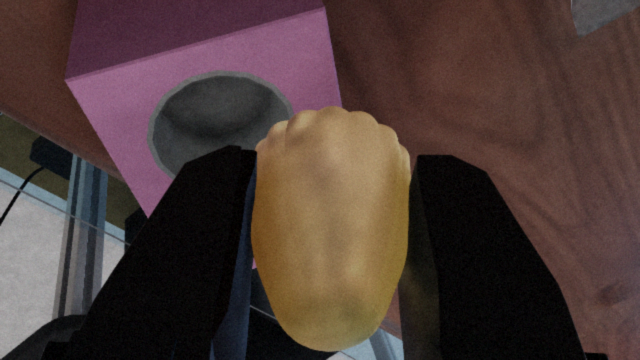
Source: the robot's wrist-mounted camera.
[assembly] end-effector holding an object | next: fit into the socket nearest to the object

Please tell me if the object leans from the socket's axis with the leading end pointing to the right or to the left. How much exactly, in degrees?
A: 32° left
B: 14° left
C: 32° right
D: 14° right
D
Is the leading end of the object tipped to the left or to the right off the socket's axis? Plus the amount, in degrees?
14° right
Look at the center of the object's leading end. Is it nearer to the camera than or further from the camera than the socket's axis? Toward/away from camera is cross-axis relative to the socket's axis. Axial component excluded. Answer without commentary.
Nearer
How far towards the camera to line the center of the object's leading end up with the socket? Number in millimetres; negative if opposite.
-5.6
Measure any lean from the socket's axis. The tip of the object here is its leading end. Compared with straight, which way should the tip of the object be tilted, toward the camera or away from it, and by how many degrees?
Toward the camera, 6°
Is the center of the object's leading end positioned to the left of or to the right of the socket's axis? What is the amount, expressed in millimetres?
19.4 mm right
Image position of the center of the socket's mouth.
[223, 135]
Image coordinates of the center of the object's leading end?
[328, 172]
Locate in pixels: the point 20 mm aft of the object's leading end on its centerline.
[328, 247]
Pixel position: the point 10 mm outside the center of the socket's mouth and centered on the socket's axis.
[228, 163]
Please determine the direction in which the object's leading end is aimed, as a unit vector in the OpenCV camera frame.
[0.01, -0.63, 0.77]
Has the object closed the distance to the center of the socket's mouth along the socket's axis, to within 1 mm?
No
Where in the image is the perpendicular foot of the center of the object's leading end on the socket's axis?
[239, 219]
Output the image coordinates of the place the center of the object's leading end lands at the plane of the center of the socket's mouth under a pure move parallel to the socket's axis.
[298, 95]
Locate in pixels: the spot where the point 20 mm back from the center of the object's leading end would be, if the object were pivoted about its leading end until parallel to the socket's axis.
[359, 250]
